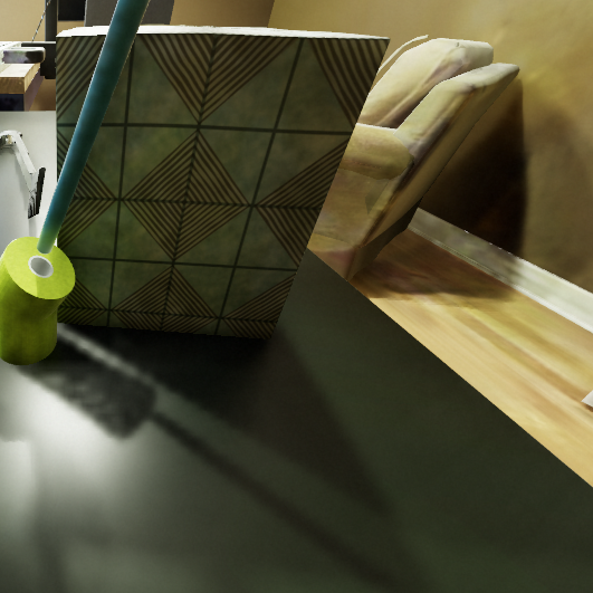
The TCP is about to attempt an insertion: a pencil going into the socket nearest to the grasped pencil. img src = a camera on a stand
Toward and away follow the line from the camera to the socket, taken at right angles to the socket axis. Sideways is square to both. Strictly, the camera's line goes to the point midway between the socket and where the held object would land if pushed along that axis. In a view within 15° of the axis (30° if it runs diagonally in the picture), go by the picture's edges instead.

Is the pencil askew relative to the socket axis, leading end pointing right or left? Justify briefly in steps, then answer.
Leading end at [43, 248]
50 mm back along its center line: [78, 153]
If it were straight, that would be at [106, 155]
The difference has a component of 23.4 px left
At about 3.1 px/mm, that's 23.4 / 3.1 = 7.5 mm
Its rear end leans asin(7.5 / 50) = 9° that way, so its leading end points right
=> Right
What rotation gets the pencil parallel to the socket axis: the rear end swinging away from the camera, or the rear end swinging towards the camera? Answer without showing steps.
Away
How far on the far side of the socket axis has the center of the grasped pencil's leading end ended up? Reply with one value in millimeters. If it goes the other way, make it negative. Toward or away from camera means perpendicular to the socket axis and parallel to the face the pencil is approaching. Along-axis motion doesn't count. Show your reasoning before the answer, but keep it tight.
Leading end at [43, 248], socket at [41, 266]
Gap along the axis ≈ 5.2 mm
Pushed straight in, it lands at [38, 256]
Its miss has a component of 7.2 px away from the camera
Scale that way ≈ 1.64 px/mm
Offset = 7.2 / 1.64 = 4.4 mm
=> 4.4
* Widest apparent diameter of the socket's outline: 23 px
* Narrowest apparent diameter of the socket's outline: 16 px
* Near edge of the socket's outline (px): [36, 273]
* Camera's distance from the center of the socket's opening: 16.5 cm
